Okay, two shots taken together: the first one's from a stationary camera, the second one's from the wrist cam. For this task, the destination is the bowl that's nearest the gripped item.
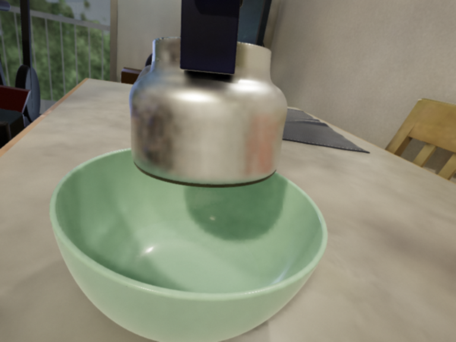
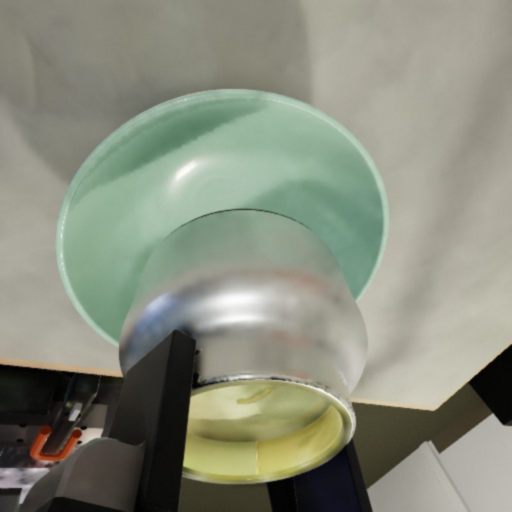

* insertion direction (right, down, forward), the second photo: [-0.20, -0.56, 0.80]
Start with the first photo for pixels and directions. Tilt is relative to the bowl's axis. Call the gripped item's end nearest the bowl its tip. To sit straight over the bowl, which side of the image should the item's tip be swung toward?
Left
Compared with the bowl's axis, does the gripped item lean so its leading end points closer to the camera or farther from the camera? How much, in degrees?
closer, 5.5°
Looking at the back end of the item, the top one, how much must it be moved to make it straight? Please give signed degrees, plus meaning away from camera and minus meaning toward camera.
-5.5°
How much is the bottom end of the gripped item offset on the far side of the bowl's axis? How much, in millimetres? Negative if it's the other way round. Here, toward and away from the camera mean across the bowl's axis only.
1.7
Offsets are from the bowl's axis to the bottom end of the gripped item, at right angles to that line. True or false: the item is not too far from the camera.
False
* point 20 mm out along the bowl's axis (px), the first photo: x=205, y=160
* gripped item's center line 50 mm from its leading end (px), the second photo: x=247, y=404
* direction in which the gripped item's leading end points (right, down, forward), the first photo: [-0.08, 0.94, 0.32]
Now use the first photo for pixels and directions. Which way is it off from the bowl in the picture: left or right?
Right
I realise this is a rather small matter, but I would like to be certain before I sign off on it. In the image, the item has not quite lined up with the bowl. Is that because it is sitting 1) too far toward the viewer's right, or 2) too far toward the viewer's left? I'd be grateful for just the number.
1
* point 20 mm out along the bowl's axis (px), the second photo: x=244, y=296
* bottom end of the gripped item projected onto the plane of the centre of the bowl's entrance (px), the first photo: x=202, y=189
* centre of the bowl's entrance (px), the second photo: x=237, y=268
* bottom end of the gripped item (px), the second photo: x=242, y=291
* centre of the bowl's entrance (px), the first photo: x=200, y=191
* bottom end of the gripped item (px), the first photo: x=206, y=161
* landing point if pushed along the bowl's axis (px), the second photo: x=236, y=265
